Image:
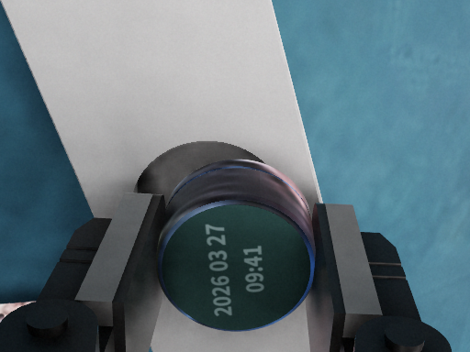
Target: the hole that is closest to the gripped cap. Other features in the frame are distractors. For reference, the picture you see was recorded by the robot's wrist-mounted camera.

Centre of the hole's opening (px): x=209, y=212
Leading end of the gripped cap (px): x=237, y=226
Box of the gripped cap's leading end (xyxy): [163, 158, 310, 287]
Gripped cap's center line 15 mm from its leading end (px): x=236, y=268
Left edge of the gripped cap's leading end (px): x=163, y=223
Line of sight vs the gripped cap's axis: 29 degrees
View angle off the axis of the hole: 28 degrees
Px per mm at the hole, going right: 5.2
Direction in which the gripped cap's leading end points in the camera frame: [-0.03, -0.47, 0.88]
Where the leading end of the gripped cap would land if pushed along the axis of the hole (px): x=237, y=221
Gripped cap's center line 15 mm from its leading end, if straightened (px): x=237, y=267
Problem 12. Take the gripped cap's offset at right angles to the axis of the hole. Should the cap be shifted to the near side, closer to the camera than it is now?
Yes
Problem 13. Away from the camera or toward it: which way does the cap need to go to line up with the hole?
toward
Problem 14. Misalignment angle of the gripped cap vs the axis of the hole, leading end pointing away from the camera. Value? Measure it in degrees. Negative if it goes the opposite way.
-1
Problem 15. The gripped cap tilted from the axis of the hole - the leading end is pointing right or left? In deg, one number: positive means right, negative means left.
+1
